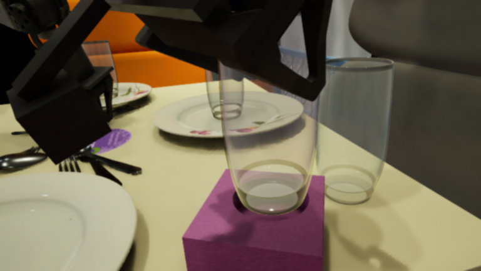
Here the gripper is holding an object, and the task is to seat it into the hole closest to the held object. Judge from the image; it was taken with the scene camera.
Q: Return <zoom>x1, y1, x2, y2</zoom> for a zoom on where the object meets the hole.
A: <zoom>180, 60, 390, 270</zoom>
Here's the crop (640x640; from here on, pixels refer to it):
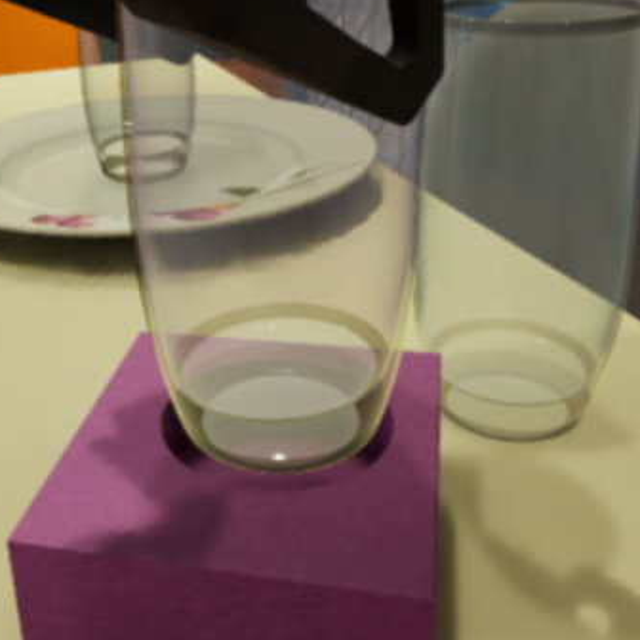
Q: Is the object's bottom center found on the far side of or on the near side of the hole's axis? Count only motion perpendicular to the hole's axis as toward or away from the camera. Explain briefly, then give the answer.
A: Bottom at (280, 417), hole at (275, 417)
Gap along the axis ≈ 3.9 mm
Pushed straight in, it lands at (280, 430)
Its miss has a component of 12.6 px to the near side
Scale that way ≈ 2.15 px/mm
Offset = 12.6 / 2.15 = 5.9 mm
=> Near side
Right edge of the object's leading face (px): (376, 416)
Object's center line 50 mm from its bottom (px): (273, 239)
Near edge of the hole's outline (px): (277, 490)
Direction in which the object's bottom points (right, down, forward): [0.07, 0.92, 0.39]
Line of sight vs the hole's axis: 57°
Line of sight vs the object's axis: 56°
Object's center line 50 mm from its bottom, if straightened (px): (276, 237)
